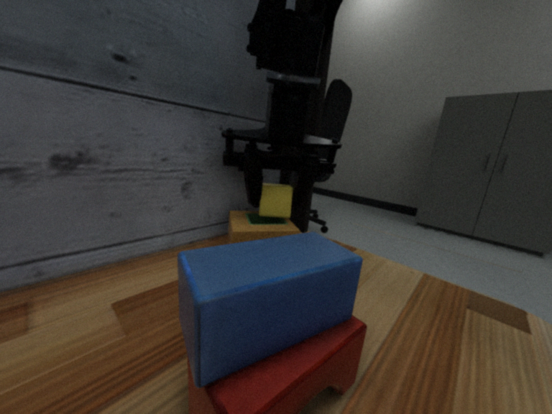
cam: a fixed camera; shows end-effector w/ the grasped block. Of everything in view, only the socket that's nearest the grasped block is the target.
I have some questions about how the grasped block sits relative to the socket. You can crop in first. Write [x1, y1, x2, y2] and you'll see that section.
[220, 140, 330, 250]
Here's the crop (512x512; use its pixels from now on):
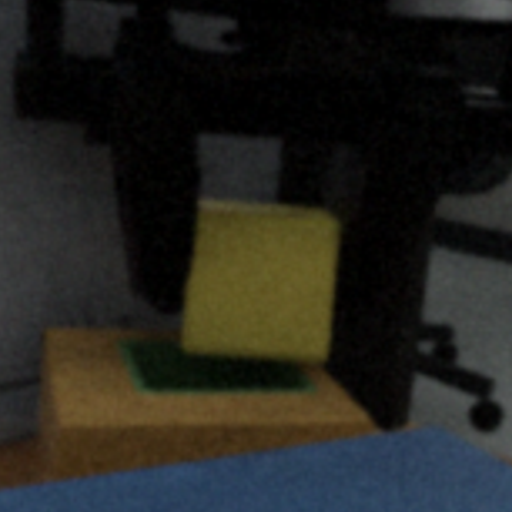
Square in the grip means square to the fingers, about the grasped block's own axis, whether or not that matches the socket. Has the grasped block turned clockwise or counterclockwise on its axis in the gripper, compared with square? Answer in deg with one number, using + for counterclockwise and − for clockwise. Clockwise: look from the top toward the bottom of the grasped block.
-6.2
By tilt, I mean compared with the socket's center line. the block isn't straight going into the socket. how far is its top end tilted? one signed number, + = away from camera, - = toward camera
+4.6°
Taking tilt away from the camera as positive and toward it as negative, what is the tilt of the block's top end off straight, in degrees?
+4.6°
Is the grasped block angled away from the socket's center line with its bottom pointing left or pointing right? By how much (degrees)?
Right, 0.4°
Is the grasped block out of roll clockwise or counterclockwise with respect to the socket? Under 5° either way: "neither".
Clockwise
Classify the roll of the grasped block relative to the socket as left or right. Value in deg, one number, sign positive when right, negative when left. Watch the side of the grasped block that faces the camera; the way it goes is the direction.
-13.1
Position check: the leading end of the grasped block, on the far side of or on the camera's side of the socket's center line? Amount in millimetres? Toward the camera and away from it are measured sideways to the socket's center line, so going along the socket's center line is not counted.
Hard to tell from this view: somewhere between 3.0 mm to the far side and 13.0 mm to the far side. A closer look or another angle would help.
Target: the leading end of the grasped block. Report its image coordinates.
(253, 345)
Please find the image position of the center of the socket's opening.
(212, 364)
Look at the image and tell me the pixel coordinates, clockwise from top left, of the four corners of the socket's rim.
(125, 342), (268, 343), (309, 390), (146, 390)
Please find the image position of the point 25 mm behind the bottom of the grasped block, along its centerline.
(261, 230)
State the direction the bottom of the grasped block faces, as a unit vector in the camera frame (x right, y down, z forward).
[-0.08, 0.98, 0.17]
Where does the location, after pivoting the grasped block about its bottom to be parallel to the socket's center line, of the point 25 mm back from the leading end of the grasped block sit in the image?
(262, 232)
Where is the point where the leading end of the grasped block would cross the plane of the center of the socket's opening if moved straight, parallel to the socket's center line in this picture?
(252, 352)
